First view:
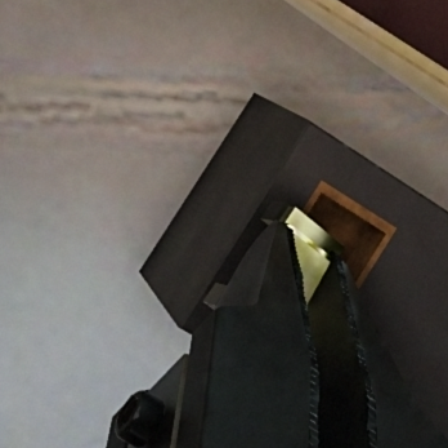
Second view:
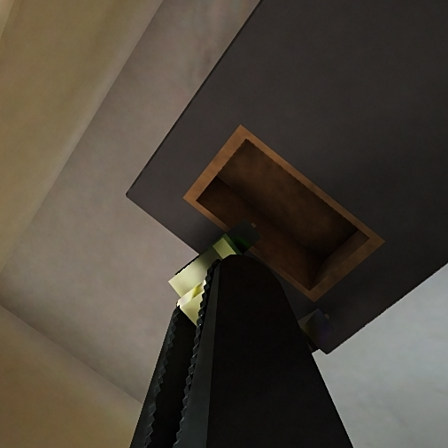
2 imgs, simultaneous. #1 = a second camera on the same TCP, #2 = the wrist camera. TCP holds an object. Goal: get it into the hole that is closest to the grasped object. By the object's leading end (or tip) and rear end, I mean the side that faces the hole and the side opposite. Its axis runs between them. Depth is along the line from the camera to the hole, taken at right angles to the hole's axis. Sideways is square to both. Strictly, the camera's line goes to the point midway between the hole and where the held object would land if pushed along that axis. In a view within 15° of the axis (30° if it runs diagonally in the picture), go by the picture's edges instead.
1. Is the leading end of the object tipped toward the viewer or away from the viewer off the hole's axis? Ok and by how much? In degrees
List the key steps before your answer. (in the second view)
Leading end at [269, 284]
10 mm back along its center line: [226, 327]
If it were straight, that would be at [239, 339]
The difference has a component of 3.0 px toward the viewer
At about 6.08 px/mm, that's 3.0 / 6.08 = 0.5 mm
Its rear end leans asin(0.5 / 10) = 3° that way, so its leading end points away from the viewer
=> away, 3°

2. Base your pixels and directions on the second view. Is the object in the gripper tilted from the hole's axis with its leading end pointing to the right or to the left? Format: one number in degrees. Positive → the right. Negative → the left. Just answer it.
11

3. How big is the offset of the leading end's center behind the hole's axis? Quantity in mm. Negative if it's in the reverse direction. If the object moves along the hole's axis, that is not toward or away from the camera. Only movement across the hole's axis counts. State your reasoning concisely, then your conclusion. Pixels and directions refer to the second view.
The second view: leading end at [269, 284], hole at [279, 218]
The first view: leading end at [261, 271], hole at [320, 267]
Let g be the gap along the axis, d the offset away from the second view's camera, and s the offset to the right in the second view
s ≈ 2.8 mm
In the second view it looks 7.5 mm out along the axis: 0.62 g + 0.78 d - 0.02 s = 7.5
In the first view it looks -5.8 mm out along the axis: 0.41 g - 0.86 d + 0.3 s = -5.8
Solving: g = 1.5 mm, d = 8.5 mm
=> 8.5

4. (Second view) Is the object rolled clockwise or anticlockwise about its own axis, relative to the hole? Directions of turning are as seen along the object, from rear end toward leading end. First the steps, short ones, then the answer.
Across its leading end, its midline runs from [232, 238] to [306, 330]
Matched to the hole, that would run from [228, 242] to [310, 327]
So it's rolled about 7° clockwise
=> clockwise

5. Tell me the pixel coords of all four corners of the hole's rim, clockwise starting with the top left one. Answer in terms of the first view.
[321, 192], [386, 233], [319, 340], [252, 301]

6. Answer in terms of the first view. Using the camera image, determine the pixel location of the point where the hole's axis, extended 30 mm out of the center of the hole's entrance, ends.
[401, 333]

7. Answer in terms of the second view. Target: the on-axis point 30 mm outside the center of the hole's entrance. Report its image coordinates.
[166, 409]

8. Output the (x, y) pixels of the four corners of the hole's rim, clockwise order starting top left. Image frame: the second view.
[246, 138], [370, 238], [309, 291], [195, 200]

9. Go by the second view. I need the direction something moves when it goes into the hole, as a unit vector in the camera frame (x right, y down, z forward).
[0.36, -0.53, 0.76]

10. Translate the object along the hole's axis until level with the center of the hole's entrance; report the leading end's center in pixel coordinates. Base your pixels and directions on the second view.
[273, 277]

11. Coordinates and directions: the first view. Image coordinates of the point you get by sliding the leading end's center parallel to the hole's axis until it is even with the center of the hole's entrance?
[258, 268]

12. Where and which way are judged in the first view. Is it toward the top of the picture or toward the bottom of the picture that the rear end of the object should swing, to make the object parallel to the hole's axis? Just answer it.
down
